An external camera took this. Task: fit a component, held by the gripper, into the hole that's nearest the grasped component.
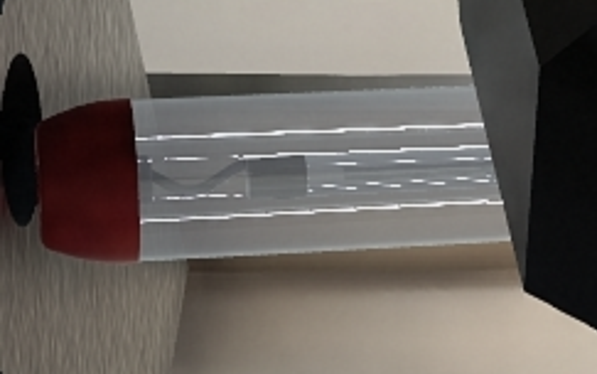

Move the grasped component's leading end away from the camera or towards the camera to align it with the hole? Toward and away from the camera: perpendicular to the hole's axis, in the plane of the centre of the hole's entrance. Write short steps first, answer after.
Leading end at (37, 185), hole at (22, 140)
Gap along the axis ≈ 3.0 mm
Pushed straight in, it lands at (5, 185)
Its miss has a component of 16.8 px towards the camera
Scale that way ≈ 2.65 px/mm
Offset = 16.8 / 2.65 = 6.3 mm
Answer: away
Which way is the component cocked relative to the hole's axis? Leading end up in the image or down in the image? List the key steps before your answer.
Leading end at (37, 185)
30 mm back along its center line: (365, 169)
If it were straight, that would be at (365, 183)
The difference has a component of 13.7 px up in the image
At about 10.83 px/mm, that's 13.7 / 10.83 = 1.3 mm
Its tail end leans asin(1.3 / 30) = 2° that way, so its leading end points down in the image
Answer: down
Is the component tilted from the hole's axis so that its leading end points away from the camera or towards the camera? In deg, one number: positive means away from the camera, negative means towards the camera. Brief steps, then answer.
If it were straight, the component would be seen about 77° from end-on
It's seen about 92° from end-on
Its tail end leans 92 - 77 = 15° away from the camera, so its leading end points towards the camera
Answer: -15
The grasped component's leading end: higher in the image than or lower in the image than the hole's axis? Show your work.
Leading end at (37, 185), hole at (22, 140)
Gap along the axis ≈ 3.0 mm
Pushed straight in, it lands at (5, 185)
Its miss has a component of 45.4 px down in the image
Scale that way ≈ 10.84 px/mm
Offset = 45.4 / 10.84 = 4.2 mm
Answer: lower
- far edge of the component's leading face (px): (36, 185)
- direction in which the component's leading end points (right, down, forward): [-0.97, 0.05, -0.24]
